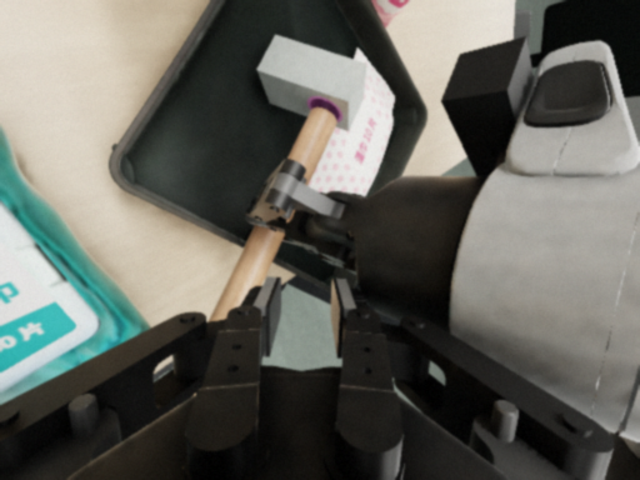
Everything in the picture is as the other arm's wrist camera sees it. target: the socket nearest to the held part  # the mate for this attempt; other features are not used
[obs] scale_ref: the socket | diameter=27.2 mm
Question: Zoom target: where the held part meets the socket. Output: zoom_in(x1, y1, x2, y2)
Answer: zoom_in(270, 80, 400, 210)
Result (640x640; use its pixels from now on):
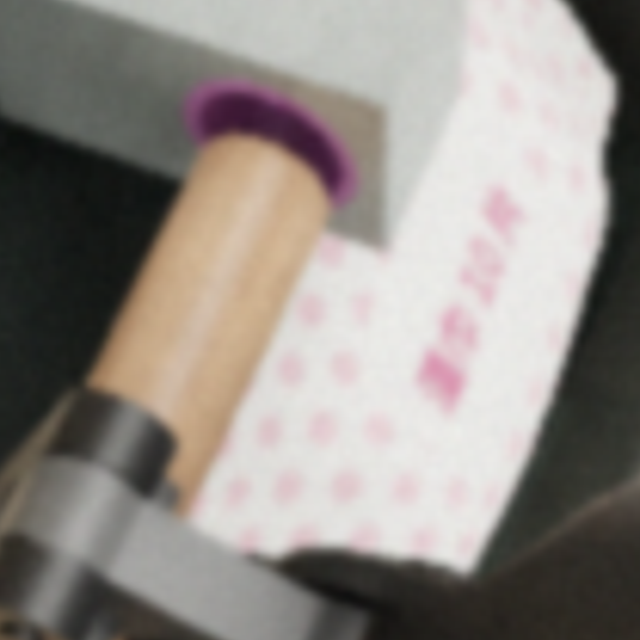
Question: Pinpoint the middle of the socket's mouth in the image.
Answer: (270, 148)
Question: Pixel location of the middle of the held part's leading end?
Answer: (268, 178)
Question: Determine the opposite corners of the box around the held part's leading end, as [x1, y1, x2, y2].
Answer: [204, 128, 332, 225]
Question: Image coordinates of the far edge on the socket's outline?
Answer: (253, 184)
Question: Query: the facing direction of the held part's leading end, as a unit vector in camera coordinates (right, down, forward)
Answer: [0.40, -0.90, 0.17]
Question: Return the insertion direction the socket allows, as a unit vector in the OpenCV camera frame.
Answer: [0.41, -0.90, 0.15]
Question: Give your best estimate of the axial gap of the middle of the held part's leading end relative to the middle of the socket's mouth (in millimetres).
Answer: 2.5 mm
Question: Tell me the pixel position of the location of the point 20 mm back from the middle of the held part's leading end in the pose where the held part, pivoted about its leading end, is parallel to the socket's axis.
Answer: (221, 275)
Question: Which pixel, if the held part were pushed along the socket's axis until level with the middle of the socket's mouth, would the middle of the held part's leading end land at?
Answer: (273, 166)
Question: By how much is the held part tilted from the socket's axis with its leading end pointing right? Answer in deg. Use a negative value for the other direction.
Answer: 0
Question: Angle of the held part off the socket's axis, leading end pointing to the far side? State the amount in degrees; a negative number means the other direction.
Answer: 1
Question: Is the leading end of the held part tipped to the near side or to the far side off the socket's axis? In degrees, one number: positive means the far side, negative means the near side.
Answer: 1
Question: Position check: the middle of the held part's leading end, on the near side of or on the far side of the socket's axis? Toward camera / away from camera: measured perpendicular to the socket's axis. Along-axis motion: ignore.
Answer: far side
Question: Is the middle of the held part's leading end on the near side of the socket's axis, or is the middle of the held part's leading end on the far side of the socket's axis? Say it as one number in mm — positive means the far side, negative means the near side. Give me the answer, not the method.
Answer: 4.8
